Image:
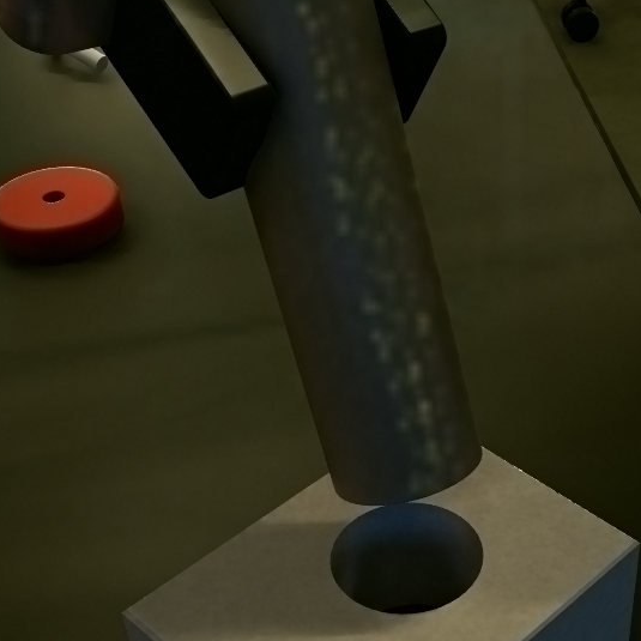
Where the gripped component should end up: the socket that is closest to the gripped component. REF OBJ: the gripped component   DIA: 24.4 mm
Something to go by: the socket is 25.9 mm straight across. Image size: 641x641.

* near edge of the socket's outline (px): (410, 614)
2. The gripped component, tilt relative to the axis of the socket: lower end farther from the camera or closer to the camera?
closer
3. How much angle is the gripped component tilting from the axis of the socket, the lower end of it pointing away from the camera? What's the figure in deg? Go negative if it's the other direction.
-19
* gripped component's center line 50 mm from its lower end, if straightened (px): (392, 194)
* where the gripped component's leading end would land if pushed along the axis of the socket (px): (413, 549)
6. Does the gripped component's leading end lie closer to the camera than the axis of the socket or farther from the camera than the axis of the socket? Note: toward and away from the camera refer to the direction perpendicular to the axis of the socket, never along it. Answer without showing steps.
farther
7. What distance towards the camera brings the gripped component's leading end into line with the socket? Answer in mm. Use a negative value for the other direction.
+1.5
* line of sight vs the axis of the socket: 43°
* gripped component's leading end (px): (408, 469)
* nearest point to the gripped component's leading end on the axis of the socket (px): (401, 476)
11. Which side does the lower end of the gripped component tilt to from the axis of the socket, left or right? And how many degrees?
right, 11°
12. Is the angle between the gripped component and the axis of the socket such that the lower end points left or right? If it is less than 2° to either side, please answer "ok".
right
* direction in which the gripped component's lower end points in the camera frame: [0.21, 0.88, 0.42]
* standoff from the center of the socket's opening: 18.5 mm
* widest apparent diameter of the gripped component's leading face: 152 px
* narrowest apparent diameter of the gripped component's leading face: 61 px
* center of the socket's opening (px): (407, 555)
